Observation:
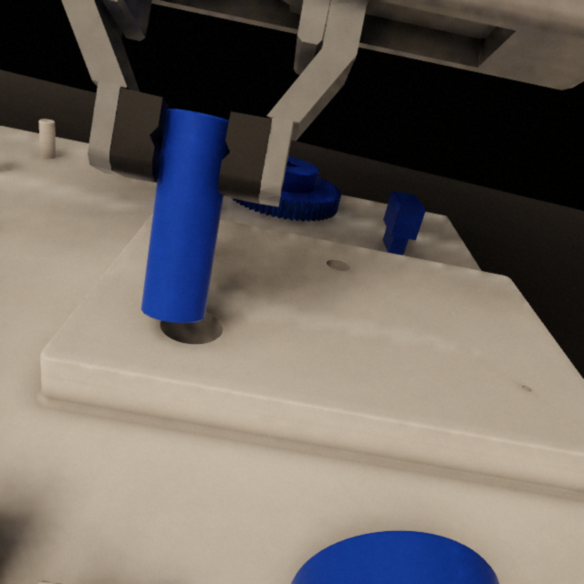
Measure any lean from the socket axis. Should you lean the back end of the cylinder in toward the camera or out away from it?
toward
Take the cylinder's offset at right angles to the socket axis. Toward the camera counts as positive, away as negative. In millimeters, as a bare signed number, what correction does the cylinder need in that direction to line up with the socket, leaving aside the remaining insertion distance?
-6.2
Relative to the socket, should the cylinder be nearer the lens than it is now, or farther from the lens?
Farther
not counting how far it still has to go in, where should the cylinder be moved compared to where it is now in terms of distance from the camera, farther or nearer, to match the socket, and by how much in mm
farther, 6.2 mm
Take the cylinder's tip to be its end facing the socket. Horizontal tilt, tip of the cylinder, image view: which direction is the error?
Left
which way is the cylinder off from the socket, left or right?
left
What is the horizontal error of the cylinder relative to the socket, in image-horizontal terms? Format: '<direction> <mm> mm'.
left 5.2 mm
